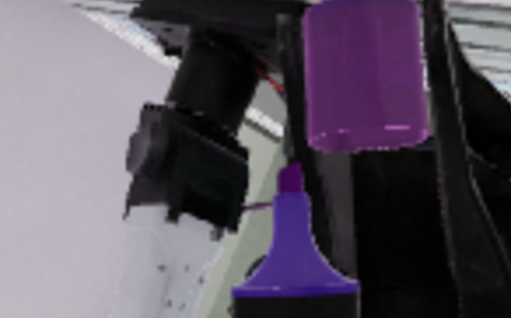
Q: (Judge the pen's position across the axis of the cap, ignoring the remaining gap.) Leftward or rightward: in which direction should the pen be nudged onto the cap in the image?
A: Rightward

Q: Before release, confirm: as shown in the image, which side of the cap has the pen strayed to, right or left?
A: Left

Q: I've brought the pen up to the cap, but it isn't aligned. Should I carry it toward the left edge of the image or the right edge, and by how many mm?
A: The right edge, 17 mm

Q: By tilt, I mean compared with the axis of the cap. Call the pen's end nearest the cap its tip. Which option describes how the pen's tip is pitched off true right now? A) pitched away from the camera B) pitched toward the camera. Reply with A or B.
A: B

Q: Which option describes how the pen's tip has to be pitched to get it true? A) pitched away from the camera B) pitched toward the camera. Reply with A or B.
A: A
